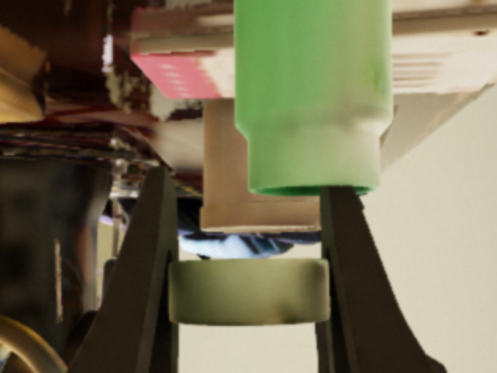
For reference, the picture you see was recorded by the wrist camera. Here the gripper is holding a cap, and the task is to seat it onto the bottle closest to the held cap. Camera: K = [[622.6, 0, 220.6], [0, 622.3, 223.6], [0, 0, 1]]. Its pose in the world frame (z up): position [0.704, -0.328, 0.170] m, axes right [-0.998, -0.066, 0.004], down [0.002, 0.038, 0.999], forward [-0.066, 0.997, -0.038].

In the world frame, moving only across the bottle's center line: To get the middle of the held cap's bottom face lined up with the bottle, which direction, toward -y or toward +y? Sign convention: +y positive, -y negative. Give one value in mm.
2.2
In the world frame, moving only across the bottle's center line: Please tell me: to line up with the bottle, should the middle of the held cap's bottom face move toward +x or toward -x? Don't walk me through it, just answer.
-x
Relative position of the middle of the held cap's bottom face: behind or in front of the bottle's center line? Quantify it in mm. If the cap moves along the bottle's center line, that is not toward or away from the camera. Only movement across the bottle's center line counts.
Hard to tell from this view: somewhere between 9.0 mm in front and 4.0 mm behind. A closer look or another angle would help.
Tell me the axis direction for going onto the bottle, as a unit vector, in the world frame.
[0.00, 0.00, -1.00]
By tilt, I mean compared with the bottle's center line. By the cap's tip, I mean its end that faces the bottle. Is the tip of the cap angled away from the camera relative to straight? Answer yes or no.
yes
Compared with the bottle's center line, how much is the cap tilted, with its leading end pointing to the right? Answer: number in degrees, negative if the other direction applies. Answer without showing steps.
-1.1
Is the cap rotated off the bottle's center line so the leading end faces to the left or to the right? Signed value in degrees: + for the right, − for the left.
-1.1
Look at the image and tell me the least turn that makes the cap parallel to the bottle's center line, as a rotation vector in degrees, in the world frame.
[-3, 1, 0]
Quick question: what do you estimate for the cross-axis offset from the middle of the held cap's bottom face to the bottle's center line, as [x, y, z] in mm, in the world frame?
[-12.9, 2.2, 0.0]
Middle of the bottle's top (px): [313, 191]
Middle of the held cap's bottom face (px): [248, 260]
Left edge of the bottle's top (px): [247, 192]
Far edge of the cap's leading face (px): [251, 262]
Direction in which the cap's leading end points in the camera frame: [-0.02, -1.00, 0.08]
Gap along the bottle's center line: 13.1 mm
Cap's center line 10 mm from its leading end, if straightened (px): [248, 314]
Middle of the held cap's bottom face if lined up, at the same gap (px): [313, 259]
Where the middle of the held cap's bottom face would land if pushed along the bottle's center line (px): [247, 190]
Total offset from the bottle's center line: 13.1 mm
